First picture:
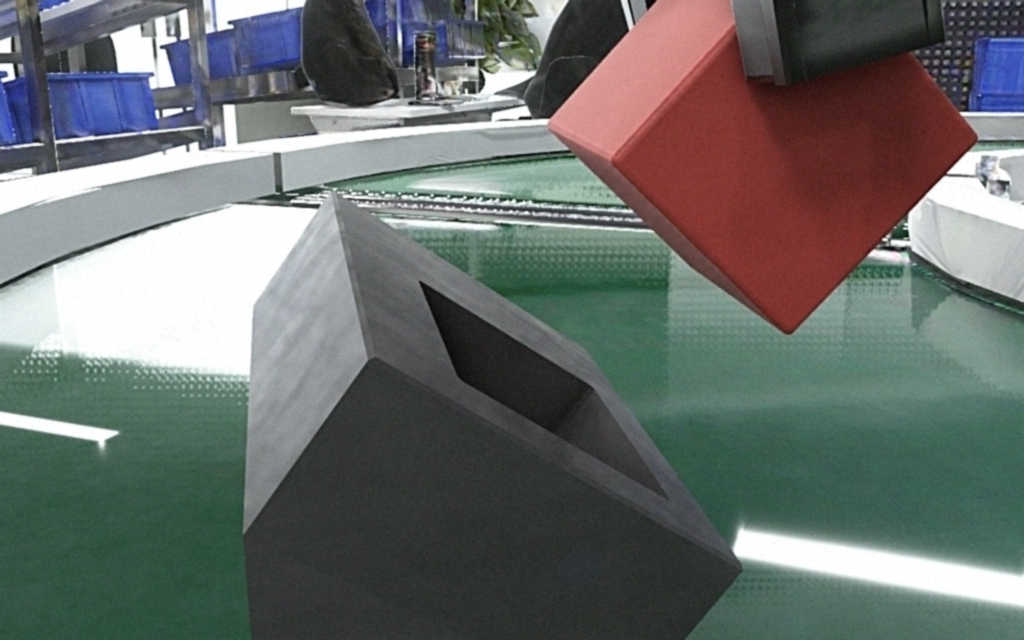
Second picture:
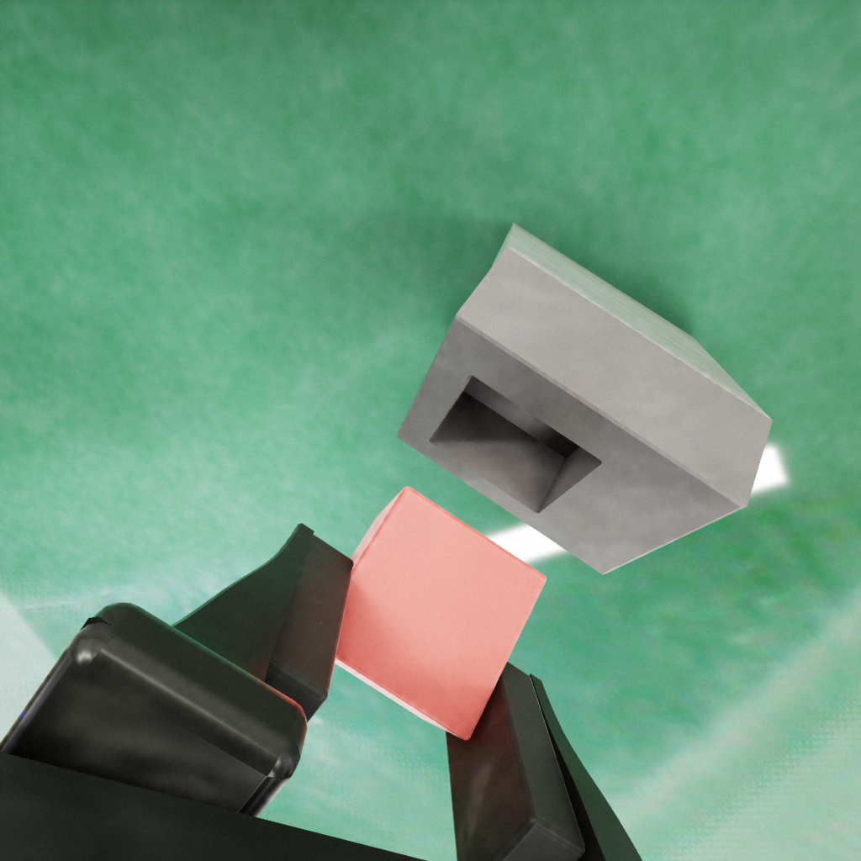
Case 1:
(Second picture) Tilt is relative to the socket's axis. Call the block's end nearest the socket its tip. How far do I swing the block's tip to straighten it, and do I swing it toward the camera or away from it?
7.7°, away from the camera
